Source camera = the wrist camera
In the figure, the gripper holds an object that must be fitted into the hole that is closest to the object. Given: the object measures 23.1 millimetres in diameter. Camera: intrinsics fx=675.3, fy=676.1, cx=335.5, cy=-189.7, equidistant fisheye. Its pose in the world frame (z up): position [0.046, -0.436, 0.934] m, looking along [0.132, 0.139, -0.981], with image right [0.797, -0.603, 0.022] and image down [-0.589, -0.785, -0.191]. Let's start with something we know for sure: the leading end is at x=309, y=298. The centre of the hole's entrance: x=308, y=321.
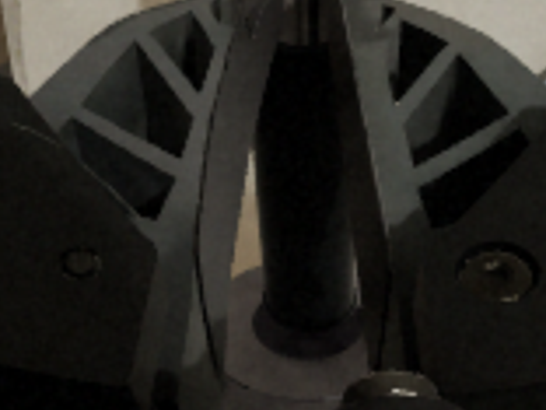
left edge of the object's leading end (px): x=262, y=298
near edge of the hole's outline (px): x=310, y=360
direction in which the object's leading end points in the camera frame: [0.00, 0.98, 0.18]
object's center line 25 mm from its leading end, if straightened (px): x=306, y=224
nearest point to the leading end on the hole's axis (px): x=307, y=300
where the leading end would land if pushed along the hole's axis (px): x=310, y=319
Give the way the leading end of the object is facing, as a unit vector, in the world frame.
[-0.56, -0.74, -0.37]
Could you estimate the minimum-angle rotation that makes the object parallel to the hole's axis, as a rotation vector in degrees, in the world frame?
[-6, 4, 1]
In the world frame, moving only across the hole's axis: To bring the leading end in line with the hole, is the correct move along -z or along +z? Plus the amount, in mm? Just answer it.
0.8 mm +z
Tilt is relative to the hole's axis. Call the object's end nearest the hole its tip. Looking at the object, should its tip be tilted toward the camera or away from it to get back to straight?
toward
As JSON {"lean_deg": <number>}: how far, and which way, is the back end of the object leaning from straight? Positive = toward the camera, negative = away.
{"lean_deg": 7}
